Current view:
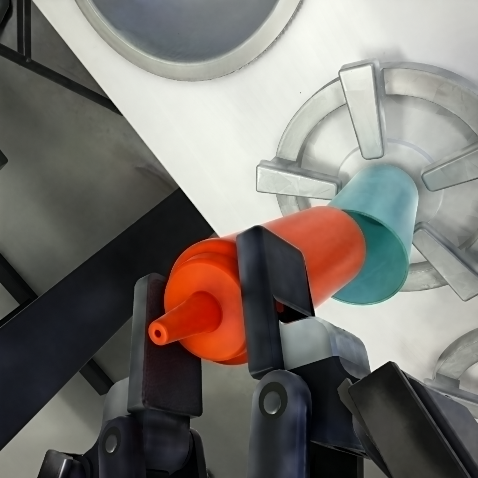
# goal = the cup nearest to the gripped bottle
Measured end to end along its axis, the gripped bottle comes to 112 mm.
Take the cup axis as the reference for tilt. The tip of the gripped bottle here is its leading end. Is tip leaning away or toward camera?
away

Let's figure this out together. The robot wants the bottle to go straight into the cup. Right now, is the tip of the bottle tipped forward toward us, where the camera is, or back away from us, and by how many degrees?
Back away from us, 16.5 degrees.

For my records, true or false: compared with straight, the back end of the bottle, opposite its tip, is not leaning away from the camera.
True

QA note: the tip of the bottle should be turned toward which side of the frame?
Left

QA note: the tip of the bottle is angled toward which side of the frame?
Right

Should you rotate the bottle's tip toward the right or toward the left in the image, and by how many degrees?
Toward the left, 10.3°

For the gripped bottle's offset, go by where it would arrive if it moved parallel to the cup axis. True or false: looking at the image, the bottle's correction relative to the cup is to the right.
True

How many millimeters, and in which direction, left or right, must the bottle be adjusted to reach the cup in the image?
12.0 mm, right

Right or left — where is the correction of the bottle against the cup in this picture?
Right

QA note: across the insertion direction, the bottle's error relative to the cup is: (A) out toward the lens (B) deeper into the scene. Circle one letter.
A

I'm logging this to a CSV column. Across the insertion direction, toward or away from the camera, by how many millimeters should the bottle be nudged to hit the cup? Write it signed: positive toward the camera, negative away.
-5.9
